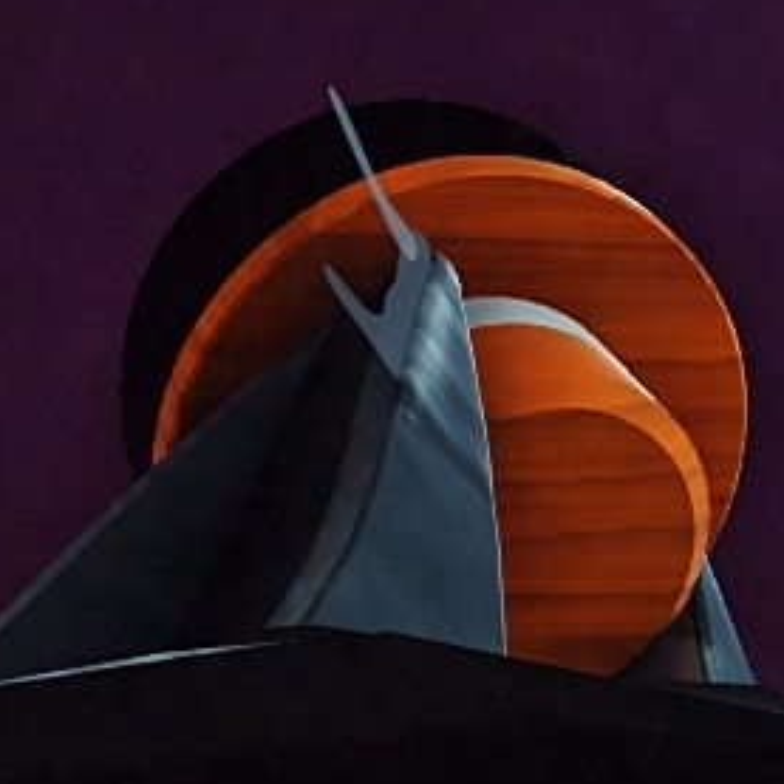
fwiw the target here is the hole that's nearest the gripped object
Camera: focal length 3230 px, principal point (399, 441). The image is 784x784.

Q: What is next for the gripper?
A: Swing the gripped object's rear end 8 degrees left and 12 degrees up in the image, pivoting on its leading end. Shift the gripped object 0.9 mm right. Then slide it straight in.
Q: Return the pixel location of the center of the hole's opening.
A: (404, 384)
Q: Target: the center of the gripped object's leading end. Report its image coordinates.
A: (447, 443)
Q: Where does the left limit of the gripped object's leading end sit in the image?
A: (150, 473)
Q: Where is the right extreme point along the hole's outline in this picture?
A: (680, 374)
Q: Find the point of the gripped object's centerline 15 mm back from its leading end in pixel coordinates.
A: (536, 551)
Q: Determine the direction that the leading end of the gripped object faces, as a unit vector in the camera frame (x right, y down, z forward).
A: [-0.31, -0.40, 0.86]
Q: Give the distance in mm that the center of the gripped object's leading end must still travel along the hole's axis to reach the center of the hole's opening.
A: 19.1 mm
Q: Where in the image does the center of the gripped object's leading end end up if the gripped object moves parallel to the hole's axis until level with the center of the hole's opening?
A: (390, 381)
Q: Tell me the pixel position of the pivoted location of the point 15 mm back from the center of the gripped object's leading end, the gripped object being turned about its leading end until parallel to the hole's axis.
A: (500, 501)
